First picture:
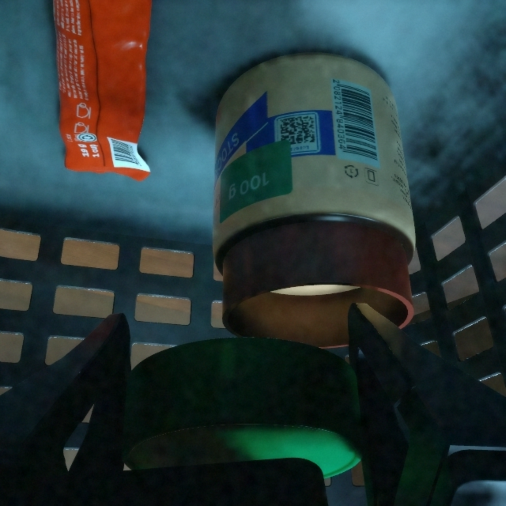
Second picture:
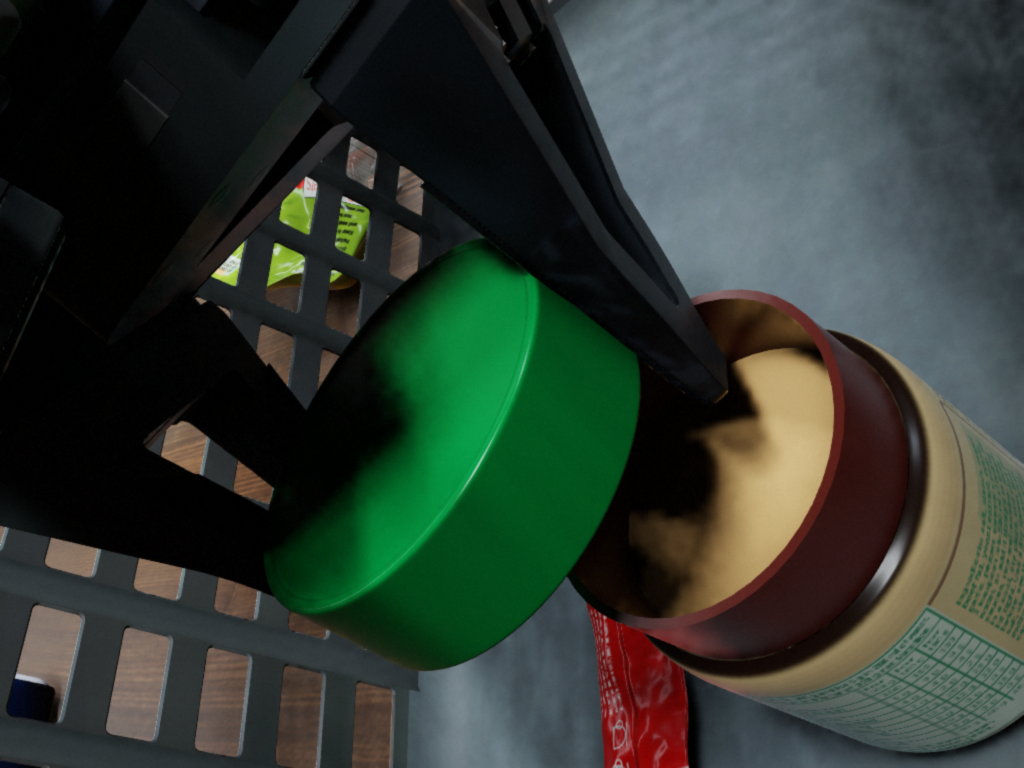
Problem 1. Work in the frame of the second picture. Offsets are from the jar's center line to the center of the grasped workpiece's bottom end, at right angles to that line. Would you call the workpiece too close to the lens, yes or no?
No
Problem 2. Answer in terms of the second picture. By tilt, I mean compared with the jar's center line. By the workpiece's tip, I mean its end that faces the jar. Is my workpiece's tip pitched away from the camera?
No.
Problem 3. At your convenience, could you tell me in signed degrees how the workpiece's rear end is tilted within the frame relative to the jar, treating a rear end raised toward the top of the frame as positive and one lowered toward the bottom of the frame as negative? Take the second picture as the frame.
+5°
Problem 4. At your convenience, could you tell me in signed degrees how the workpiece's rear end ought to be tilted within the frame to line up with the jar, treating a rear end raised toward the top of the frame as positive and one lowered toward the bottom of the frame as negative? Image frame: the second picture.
-5°
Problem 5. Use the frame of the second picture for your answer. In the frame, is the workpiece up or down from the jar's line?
It's down from the line in the frame.
